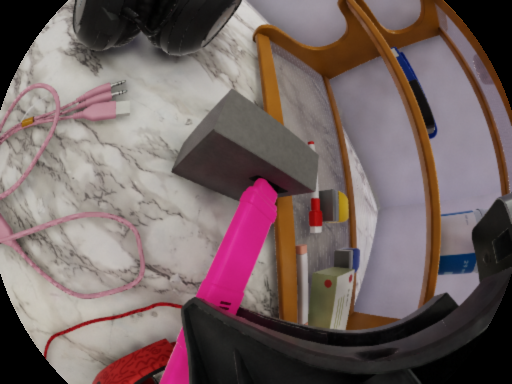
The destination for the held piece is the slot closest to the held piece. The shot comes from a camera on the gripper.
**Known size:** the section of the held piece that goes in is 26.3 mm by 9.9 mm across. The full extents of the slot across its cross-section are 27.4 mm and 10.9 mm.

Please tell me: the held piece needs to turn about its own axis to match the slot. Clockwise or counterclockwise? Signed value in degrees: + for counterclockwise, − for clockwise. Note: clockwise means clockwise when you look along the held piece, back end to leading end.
13
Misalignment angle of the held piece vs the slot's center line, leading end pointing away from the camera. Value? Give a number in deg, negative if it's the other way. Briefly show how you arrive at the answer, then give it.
If it were straight, the held piece would be seen about 69° from end-on
It's seen about 62° from end-on
Its back end leans 69 - 62 = 7° towards the camera, so its leading end points away from the camera
Answer: 7
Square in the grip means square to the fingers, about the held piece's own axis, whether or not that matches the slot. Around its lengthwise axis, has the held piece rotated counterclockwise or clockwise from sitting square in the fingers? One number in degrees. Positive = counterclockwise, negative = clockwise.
2
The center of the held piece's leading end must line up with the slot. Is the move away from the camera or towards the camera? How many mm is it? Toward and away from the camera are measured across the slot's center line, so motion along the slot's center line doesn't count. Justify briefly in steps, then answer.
Leading end at [268, 185], slot at [268, 185]
Gap along the axis ≈ 1.7 mm
Pushed straight in, it lands at [268, 183]
Its miss has a component of 1.9 px towards the camera
Scale that way ≈ 0.58 px/mm
Offset = 1.9 / 0.58 = 3.3 mm
Answer: 3.3 mm away
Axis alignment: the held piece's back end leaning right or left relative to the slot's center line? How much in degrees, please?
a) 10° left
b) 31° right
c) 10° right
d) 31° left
a
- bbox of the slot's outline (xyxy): [247, 174, 289, 193]
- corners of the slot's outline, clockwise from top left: [247, 178], [258, 174], [289, 191], [277, 193]
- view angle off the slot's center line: 69°
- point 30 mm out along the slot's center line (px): [259, 230]
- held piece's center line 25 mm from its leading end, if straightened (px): [260, 224]
